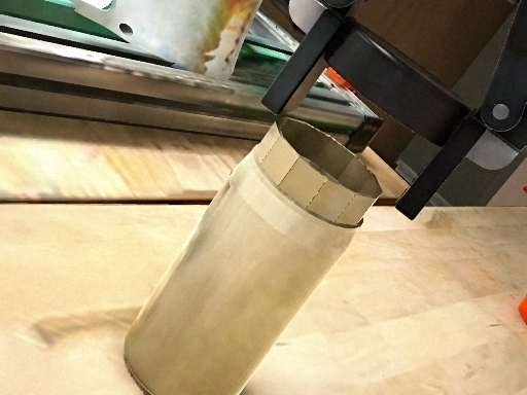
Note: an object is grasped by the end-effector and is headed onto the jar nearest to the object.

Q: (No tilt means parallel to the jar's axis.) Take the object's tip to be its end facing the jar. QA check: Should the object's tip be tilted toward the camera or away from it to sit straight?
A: The tip should be tilted 7° away from the camera.
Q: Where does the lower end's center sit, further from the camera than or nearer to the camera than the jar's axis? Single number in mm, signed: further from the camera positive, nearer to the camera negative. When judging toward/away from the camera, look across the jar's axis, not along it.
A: -1
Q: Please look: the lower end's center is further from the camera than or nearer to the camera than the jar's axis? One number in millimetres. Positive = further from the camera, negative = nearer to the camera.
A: -1
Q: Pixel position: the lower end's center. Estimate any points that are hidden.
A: (383, 102)
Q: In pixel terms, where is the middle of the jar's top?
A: (329, 156)
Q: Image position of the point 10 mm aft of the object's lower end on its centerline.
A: (402, 77)
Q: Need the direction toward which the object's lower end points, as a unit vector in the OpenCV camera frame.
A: [-0.58, 0.78, 0.24]
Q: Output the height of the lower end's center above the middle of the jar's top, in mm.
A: 25
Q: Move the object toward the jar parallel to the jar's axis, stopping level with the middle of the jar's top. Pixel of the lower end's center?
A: (338, 163)
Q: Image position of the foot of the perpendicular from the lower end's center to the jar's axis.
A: (374, 95)
